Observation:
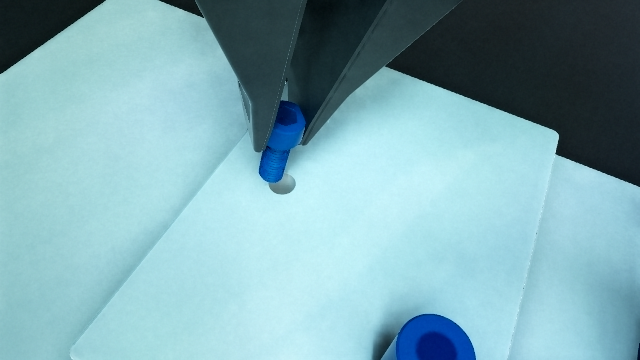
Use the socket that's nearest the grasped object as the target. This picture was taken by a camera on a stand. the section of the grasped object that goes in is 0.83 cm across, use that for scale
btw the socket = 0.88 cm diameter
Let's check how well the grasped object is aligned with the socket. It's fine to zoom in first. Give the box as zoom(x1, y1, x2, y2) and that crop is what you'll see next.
zoom(210, 90, 340, 220)
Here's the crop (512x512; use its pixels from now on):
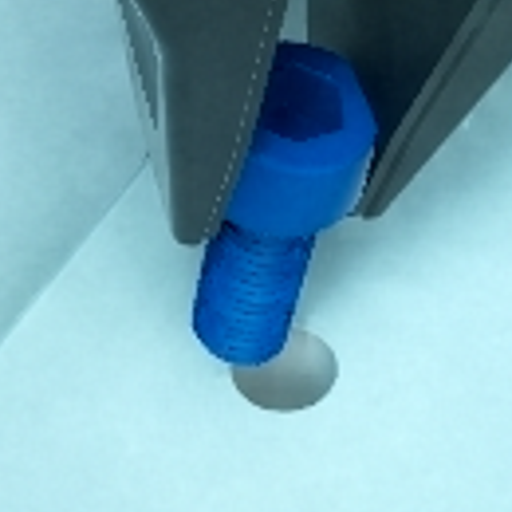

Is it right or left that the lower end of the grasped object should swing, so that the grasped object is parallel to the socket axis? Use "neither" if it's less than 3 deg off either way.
right

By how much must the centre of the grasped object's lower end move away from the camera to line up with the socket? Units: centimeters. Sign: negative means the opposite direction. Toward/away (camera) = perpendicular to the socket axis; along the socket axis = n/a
-0.2
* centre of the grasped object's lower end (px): (239, 326)
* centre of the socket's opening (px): (284, 366)
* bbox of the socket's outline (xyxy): [231, 324, 336, 410]
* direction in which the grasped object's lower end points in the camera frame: [-0.22, 0.56, 0.80]
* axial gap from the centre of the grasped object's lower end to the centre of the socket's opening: 0.3 cm
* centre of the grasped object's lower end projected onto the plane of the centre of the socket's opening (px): (239, 350)
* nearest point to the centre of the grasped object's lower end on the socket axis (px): (284, 342)
